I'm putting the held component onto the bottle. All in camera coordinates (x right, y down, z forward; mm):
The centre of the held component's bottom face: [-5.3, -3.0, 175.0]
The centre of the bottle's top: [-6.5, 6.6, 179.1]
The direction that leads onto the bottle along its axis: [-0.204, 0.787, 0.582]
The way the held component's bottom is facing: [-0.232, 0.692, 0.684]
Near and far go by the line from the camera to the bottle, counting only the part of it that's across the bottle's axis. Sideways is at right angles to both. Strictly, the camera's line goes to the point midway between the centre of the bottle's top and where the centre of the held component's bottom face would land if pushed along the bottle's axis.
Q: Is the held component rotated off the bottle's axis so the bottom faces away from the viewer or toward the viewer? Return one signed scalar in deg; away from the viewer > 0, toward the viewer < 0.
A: 8
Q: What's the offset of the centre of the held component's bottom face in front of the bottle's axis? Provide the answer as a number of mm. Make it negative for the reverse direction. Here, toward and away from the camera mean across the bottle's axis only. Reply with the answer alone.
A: -2.3
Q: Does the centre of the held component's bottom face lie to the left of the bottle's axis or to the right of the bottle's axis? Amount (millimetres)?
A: Left, 1.1 mm
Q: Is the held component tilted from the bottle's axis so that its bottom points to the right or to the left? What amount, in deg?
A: Left, 3°
